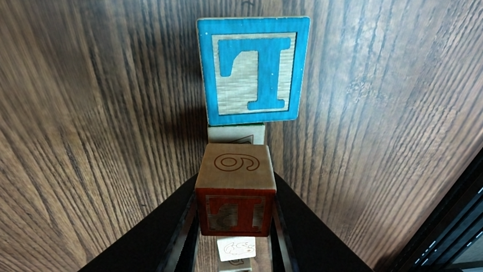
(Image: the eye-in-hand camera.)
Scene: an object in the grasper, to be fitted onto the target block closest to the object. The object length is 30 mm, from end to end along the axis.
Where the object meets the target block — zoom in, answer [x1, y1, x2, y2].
[150, 90, 290, 230]
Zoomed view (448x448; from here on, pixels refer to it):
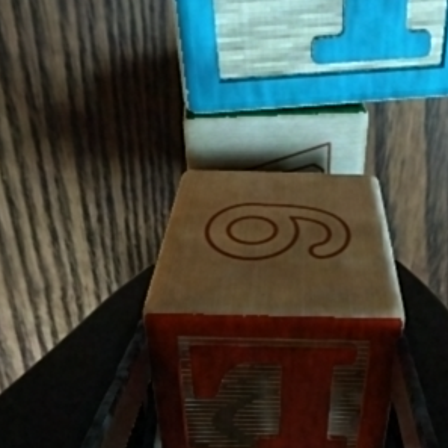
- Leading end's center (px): (279, 244)
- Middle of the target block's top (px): (277, 192)
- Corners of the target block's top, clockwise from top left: (181, 117), (370, 110), (358, 256), (194, 266)
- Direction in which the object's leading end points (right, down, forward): [0.01, -0.51, 0.86]
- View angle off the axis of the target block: 35 deg
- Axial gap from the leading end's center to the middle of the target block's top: 7.0 mm
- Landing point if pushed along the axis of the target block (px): (275, 218)
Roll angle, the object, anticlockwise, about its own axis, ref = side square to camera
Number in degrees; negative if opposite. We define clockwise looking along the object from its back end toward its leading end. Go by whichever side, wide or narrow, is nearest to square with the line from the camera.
1
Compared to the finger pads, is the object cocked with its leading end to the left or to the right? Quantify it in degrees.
Right, 1 deg
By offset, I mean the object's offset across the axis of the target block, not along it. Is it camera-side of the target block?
No.
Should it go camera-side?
Yes.
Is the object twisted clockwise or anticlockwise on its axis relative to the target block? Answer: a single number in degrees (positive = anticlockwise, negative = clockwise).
-1
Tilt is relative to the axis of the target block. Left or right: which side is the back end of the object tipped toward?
Left
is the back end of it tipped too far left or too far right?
left
